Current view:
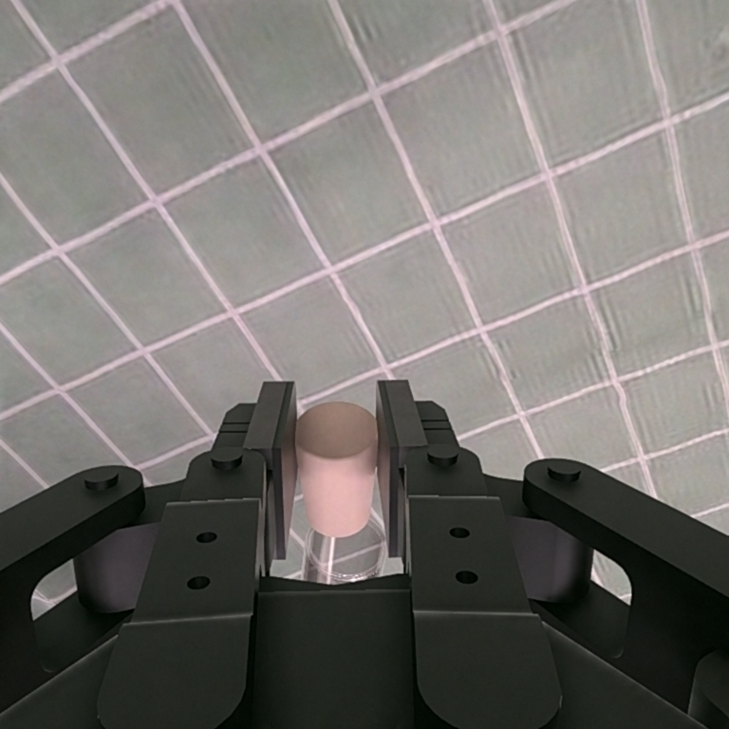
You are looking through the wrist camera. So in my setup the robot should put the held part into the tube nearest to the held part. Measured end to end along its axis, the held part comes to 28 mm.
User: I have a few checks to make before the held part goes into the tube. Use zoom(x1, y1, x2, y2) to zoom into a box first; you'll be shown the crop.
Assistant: zoom(230, 380, 450, 600)
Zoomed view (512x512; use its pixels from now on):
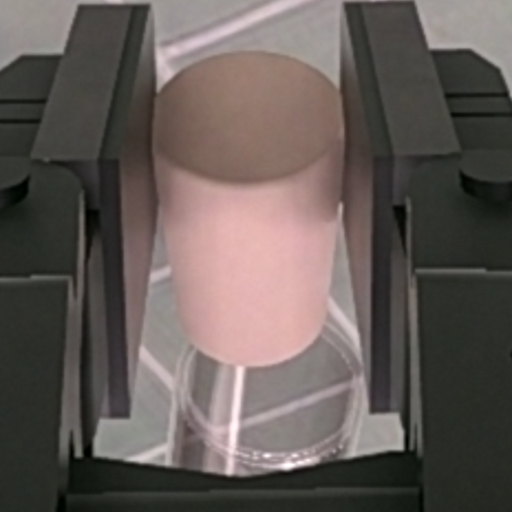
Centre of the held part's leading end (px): (252, 310)
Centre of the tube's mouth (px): (272, 378)
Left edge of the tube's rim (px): (187, 365)
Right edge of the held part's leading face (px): (327, 316)
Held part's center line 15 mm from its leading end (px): (250, 209)
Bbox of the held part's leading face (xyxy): [177, 253, 327, 370]
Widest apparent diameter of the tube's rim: 170 px
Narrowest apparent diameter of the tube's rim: 135 px
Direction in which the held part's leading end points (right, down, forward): [-0.01, 0.78, 0.62]
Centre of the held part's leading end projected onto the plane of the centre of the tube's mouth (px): (251, 317)
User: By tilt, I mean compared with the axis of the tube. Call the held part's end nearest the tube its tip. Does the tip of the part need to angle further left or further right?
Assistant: Further left
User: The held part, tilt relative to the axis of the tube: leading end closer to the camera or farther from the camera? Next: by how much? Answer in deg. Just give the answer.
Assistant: 2° farther
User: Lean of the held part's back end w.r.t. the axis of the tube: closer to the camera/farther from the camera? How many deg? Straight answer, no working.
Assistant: 2° closer
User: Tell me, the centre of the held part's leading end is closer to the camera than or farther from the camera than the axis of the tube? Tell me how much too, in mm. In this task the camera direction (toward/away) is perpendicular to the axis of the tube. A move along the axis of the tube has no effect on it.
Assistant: 7.5 mm farther
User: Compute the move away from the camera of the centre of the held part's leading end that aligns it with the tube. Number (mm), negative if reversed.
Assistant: -7.5
